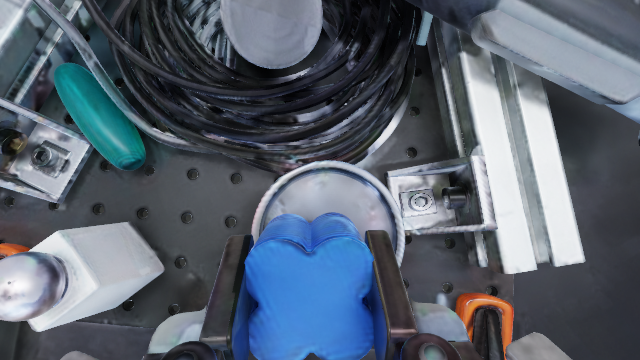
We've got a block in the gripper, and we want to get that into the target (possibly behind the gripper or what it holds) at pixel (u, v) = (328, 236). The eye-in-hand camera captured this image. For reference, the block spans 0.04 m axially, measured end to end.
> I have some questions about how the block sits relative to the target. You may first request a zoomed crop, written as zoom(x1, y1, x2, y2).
zoom(120, 20, 460, 360)
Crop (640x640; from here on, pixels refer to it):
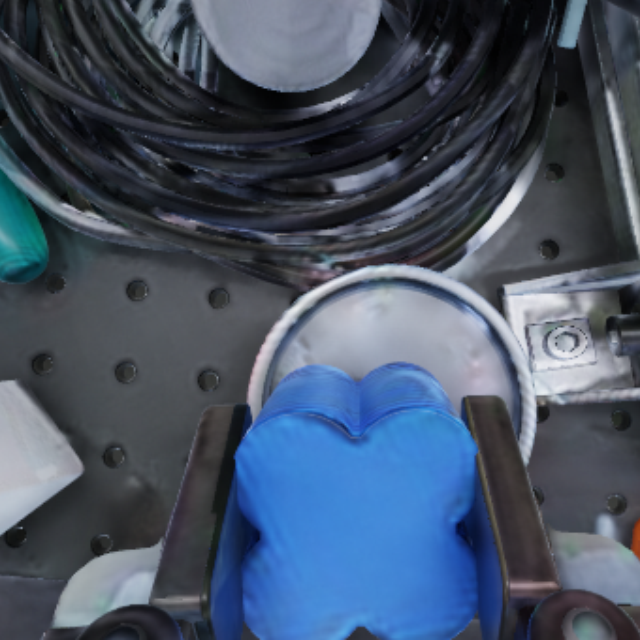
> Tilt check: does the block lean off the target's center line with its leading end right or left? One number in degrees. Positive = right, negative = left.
0
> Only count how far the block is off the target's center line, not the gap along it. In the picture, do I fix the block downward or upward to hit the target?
Fix it upward in the picture.
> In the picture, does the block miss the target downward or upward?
It misses downward in the picture.
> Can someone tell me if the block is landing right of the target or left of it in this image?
It's landing left of it.
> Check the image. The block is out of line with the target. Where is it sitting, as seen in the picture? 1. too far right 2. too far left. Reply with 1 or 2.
2
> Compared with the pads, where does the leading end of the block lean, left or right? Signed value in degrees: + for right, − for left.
0
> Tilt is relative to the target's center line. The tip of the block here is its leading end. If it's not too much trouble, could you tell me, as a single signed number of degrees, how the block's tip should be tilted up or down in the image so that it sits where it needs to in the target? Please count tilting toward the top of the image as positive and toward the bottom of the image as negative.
-10°
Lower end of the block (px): [359, 450]
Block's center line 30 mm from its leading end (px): [358, 506]
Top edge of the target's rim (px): [391, 278]
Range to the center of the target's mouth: 14.6 cm
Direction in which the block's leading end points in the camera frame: [-0.02, -0.07, 1.00]
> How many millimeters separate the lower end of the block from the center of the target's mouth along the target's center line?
Hard to tell when looking along the axis: roughly 6 to 21 mm. A look from the side would help.
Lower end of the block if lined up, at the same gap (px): [394, 409]
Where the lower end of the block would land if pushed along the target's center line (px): [359, 445]
